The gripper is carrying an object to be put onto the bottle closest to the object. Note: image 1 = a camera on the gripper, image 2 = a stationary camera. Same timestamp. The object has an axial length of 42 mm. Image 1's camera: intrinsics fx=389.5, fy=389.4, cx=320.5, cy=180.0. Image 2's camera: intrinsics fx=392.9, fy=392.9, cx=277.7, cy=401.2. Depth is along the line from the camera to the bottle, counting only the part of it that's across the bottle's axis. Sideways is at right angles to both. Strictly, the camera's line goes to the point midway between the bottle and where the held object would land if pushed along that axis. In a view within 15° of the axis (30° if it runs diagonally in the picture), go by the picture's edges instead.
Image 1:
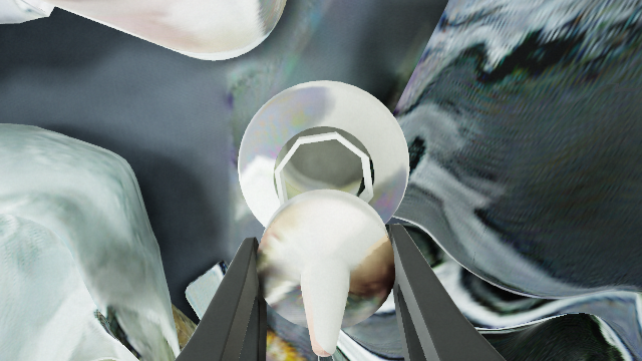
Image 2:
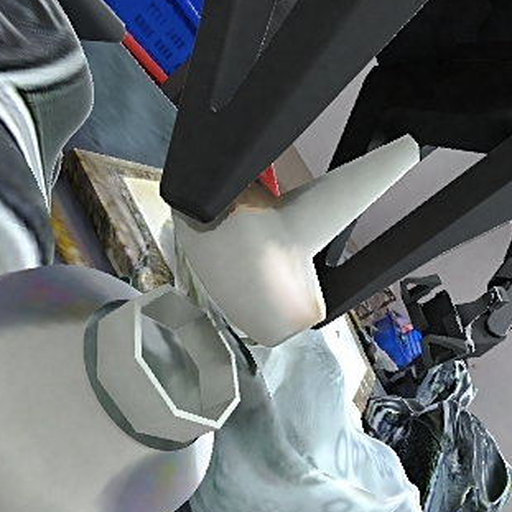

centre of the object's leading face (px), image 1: (325, 248)
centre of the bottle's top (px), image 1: (324, 183)
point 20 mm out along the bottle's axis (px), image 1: (325, 199)
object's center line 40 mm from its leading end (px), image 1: (324, 344)
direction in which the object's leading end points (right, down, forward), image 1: [0.02, -0.31, 0.95]
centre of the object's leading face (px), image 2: (230, 271)
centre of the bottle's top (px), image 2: (193, 355)
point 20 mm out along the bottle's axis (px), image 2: (275, 313)
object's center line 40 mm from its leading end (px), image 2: (409, 150)
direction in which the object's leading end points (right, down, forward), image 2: [-0.83, 0.41, 0.37]
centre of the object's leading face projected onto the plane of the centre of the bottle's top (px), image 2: (195, 293)
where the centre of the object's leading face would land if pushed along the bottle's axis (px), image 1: (325, 236)
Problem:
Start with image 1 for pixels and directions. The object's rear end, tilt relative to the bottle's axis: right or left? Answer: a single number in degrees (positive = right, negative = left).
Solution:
-2
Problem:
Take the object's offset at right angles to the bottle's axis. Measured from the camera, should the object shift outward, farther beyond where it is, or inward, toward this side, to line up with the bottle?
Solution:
Inward
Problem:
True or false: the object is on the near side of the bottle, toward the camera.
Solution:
False
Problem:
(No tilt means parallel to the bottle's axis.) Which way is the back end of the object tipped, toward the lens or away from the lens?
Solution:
Away from the lens
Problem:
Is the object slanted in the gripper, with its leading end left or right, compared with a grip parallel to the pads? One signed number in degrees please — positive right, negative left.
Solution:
1
